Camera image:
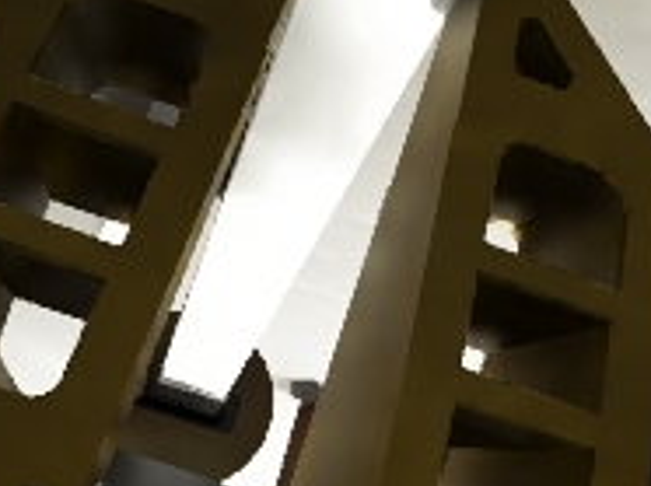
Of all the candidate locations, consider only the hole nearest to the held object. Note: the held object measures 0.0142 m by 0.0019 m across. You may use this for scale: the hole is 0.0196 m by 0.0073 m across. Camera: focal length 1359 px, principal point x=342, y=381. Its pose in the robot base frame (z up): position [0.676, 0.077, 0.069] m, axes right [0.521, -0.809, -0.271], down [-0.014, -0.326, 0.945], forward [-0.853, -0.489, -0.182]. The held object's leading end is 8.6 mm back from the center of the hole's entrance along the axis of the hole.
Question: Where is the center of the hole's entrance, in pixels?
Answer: x=184, y=399

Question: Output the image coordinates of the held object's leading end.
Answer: x=191, y=387

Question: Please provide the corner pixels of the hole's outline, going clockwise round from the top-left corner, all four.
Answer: x=145, y=369, x=232, y=396, x=222, y=429, x=135, y=401

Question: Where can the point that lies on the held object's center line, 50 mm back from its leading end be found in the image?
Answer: x=221, y=322

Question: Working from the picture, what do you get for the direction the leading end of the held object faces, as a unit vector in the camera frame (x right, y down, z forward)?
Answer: [-0.21, 0.23, 0.95]

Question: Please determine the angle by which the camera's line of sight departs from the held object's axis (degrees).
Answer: 15°

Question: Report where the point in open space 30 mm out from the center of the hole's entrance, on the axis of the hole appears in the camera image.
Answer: x=193, y=380

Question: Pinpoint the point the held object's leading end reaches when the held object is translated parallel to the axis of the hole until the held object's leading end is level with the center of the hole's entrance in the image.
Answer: x=188, y=392

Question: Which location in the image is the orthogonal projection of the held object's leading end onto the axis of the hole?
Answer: x=186, y=394

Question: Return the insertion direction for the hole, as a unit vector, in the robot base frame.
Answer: [-0.93, -0.38, 0.00]

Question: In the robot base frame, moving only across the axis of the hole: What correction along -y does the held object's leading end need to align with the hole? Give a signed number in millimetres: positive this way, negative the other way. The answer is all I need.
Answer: -0.5

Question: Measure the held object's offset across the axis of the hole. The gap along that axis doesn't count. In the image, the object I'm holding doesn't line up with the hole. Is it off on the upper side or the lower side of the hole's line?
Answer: upper

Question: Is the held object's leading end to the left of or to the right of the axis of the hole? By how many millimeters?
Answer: right, 1.0 mm

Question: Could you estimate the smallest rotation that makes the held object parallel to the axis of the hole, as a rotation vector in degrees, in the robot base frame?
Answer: [2, -6, 1]

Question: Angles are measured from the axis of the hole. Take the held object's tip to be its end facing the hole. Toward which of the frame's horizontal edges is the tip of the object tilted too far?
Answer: Toward the bottom edge

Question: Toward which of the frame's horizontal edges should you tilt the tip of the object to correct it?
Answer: Toward the top edge

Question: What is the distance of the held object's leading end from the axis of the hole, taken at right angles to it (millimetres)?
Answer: 1.8 mm
